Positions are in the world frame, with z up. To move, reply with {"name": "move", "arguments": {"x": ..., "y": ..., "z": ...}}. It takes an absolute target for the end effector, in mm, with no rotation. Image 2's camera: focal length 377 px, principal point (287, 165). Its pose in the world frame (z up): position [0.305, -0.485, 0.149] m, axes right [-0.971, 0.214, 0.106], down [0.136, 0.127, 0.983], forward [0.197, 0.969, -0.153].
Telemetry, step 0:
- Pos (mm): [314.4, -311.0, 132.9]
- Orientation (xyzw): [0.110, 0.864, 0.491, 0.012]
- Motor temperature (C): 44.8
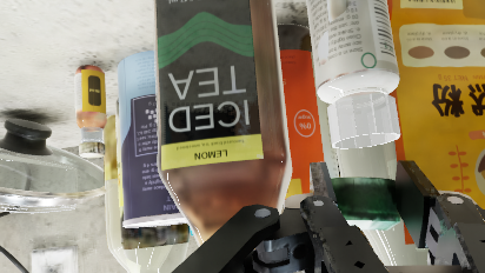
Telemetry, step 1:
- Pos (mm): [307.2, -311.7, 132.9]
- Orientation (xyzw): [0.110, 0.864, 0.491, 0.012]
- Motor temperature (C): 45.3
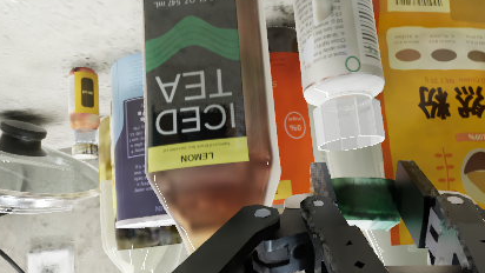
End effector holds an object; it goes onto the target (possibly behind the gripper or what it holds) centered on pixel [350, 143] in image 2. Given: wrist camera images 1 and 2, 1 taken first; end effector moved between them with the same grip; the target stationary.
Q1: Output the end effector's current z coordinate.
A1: 132.9 mm
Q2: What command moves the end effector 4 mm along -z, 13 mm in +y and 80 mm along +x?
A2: {"name": "move", "arguments": {"x": 387.2, "y": -298.7, "z": 128.9}}
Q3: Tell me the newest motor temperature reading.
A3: 45.3 C
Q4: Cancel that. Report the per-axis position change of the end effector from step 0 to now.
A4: [-7.2, -0.7, 0.0]
